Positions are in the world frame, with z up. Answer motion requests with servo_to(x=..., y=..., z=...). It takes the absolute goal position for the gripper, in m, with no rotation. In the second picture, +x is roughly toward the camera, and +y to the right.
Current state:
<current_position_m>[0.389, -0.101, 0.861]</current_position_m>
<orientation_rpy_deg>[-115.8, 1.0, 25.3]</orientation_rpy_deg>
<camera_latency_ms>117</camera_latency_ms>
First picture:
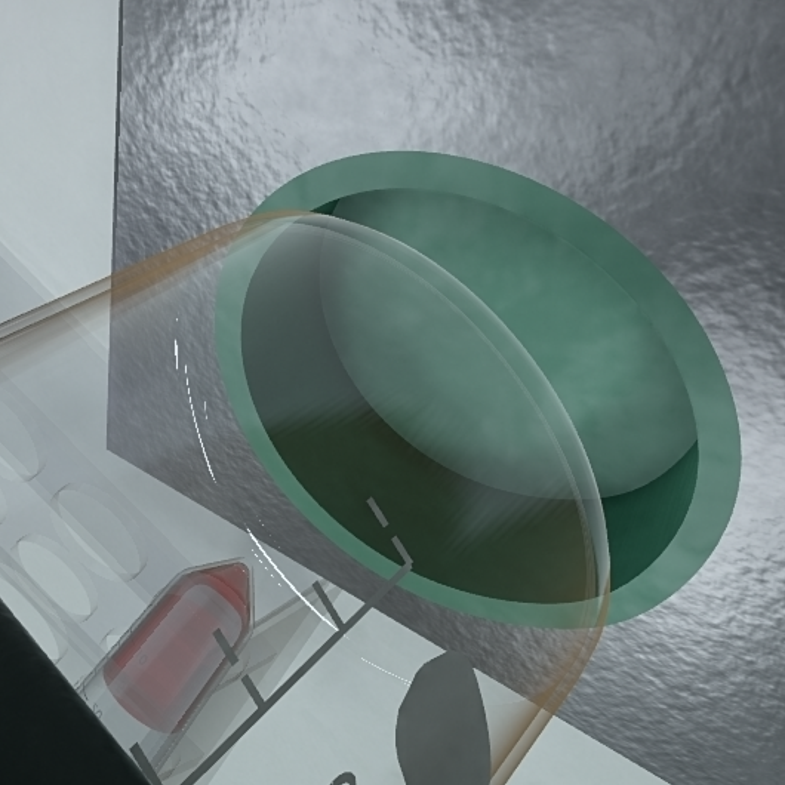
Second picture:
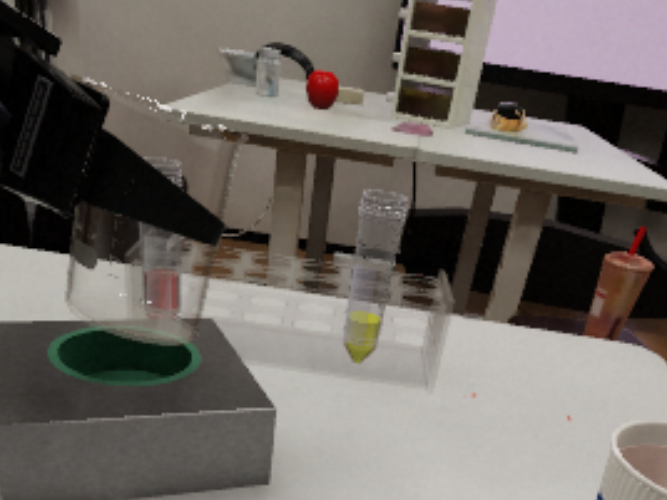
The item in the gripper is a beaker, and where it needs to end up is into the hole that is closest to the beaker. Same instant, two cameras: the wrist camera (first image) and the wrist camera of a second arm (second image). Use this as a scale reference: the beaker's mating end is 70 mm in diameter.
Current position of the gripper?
[0.389, -0.101, 0.861]
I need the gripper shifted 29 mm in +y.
servo_to(x=0.389, y=-0.072, z=0.861)
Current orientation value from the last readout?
[-115.8, 1.0, 25.3]
